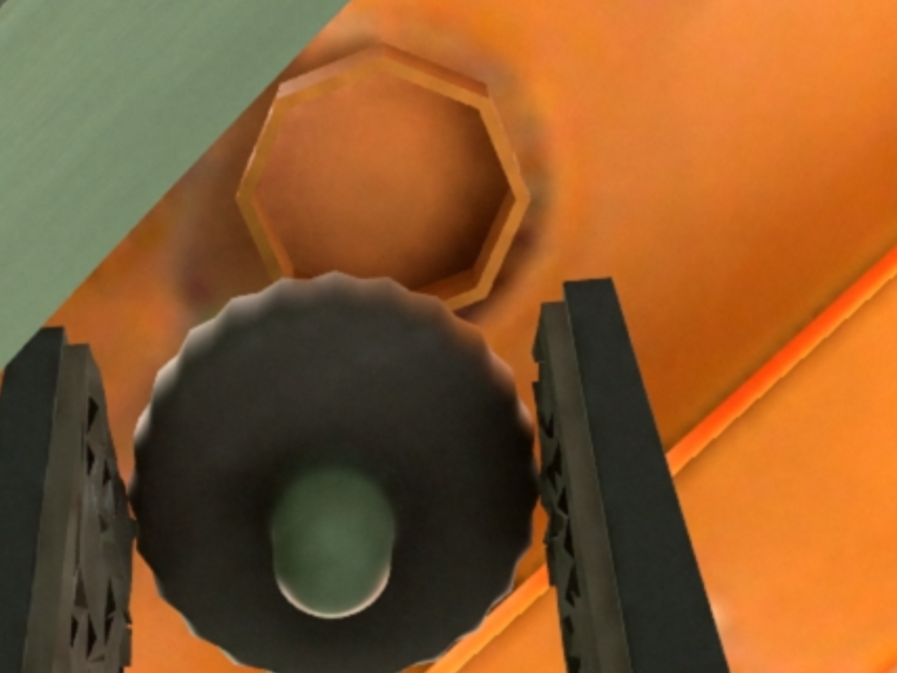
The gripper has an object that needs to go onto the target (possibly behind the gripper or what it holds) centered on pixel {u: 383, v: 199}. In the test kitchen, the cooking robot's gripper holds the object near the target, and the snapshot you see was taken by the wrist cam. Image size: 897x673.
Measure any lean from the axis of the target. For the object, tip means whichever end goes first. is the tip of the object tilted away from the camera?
yes

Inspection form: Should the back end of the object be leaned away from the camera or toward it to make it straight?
The back end should be leaned 3.9° away from the camera.

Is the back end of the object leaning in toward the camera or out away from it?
toward

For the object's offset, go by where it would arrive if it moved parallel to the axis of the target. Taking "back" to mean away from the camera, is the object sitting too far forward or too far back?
too far back

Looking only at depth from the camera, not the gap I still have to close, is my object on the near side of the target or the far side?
It's on the far side.

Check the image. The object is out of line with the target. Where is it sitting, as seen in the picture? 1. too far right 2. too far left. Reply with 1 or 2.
2

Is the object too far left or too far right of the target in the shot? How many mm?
Left, 3.8 mm

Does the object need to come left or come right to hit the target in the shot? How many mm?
Right, 3.8 mm
